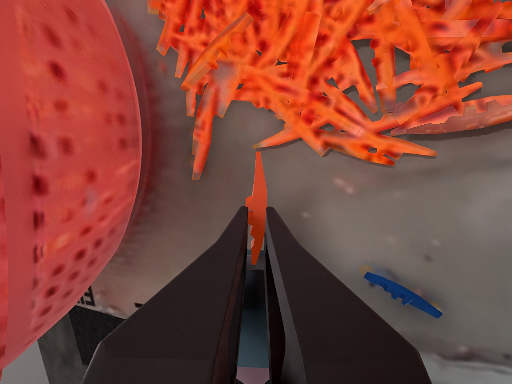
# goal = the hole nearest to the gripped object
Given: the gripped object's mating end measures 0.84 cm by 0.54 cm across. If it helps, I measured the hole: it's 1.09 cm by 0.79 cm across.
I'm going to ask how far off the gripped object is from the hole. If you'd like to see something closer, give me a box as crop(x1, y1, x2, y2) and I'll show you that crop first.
crop(210, 210, 310, 310)
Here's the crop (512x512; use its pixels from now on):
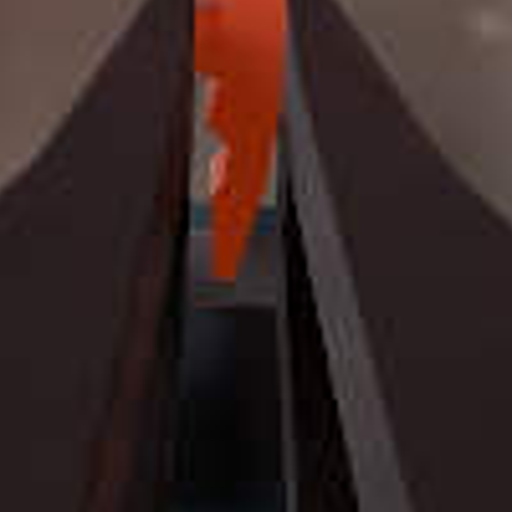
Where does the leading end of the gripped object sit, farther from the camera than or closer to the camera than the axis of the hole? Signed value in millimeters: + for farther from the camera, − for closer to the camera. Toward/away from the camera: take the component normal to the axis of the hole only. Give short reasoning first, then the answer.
Leading end at (224, 259), hole at (227, 268)
Gap along the axis ≈ 3.1 mm
Pushed straight in, it lands at (223, 285)
Its miss has a component of 17.1 px closer to the camera
Scale that way ≈ 8.66 px/mm
Offset = 17.1 / 8.66 = 2.0 mm
Answer: -2.0
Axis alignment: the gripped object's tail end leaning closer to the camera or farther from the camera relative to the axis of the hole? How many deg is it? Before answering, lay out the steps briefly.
Leading end at (224, 259)
20 mm back along its center line: (237, 53)
If it were straight, that would be at (234, 76)
The difference has a component of 25.4 px farther from the camera
At about 8.02 px/mm, that's 25.4 / 8.02 = 3.2 mm
Its tail end leans asin(3.2 / 20) = 9° that way, so its leading end points closer to the camera
Answer: 9° farther
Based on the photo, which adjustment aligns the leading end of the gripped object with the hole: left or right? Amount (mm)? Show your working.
Leading end at (224, 259), hole at (227, 268)
Gap along the axis ≈ 3.1 mm
Pushed straight in, it lands at (223, 285)
Its miss has a component of 3.4 px left
Scale that way ≈ 11.55 px/mm
Offset = 3.4 / 11.55 = 0.3 mm
Answer: 0.3 mm right
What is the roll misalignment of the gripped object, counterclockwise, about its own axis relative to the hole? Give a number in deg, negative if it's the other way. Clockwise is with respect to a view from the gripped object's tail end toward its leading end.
2
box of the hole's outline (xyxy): [161, 232, 289, 306]
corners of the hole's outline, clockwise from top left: (168, 232), (289, 238), (289, 306), (161, 299)
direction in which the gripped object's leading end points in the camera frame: [-0.06, 0.91, 0.40]
